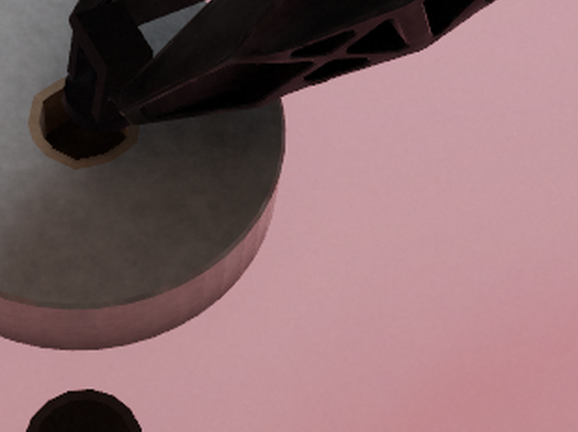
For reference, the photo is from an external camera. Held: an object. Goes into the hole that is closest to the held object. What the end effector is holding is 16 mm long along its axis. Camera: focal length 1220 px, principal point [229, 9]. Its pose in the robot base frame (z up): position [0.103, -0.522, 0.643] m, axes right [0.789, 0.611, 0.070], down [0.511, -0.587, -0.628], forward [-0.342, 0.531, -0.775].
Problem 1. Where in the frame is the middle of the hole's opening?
[84, 119]

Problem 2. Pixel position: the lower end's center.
[101, 102]

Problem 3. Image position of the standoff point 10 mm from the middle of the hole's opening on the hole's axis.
[83, 81]

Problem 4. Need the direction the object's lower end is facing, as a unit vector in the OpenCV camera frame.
[-0.18, 0.65, 0.74]

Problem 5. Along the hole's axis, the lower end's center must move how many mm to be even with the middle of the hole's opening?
9.0 mm

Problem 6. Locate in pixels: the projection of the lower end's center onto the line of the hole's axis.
[83, 84]

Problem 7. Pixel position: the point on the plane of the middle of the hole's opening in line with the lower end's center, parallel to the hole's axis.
[102, 136]

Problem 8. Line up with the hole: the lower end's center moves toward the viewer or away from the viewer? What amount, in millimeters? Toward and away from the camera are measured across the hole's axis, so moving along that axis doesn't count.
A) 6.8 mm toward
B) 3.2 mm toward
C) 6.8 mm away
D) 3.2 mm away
D

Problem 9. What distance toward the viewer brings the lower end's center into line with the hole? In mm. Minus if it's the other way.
-3.2

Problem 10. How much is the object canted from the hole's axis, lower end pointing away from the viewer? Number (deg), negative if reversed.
-1.6

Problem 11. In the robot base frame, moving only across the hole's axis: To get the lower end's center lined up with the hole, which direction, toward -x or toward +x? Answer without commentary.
-x

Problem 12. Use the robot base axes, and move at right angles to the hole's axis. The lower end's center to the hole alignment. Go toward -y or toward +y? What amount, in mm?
+y, 0.6 mm

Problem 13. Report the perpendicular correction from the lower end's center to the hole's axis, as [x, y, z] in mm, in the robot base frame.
[-4.1, 0.6, 0.0]

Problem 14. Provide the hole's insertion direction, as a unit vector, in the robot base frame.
[0.00, 0.00, -1.00]

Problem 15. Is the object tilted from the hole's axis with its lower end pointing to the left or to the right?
Left

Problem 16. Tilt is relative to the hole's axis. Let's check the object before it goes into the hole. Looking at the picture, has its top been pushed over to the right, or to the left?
Right

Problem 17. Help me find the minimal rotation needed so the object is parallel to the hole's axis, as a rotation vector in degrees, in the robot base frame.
[6, -4, 0]
